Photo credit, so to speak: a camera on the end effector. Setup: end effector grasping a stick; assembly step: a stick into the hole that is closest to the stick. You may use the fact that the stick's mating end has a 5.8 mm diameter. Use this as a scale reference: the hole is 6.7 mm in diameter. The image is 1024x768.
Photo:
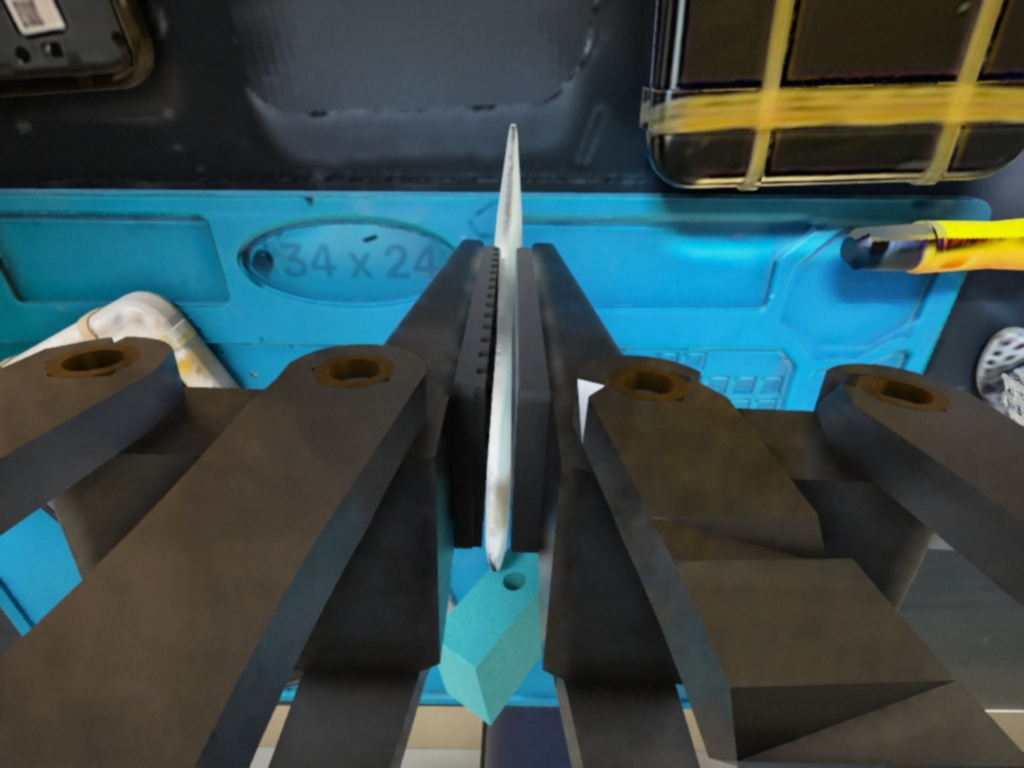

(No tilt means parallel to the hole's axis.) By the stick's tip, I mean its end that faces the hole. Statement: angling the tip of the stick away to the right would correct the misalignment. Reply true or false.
true

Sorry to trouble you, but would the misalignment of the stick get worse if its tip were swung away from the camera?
Yes

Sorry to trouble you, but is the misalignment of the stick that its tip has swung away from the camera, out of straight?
Yes

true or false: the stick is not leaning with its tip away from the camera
false

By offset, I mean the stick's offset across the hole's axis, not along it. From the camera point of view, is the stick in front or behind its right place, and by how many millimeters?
Behind, 2.9 mm

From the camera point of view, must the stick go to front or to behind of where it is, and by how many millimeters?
To front, 2.9 mm

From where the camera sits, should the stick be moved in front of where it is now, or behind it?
in front

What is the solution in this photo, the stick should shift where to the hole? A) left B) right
B

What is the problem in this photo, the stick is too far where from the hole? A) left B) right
A
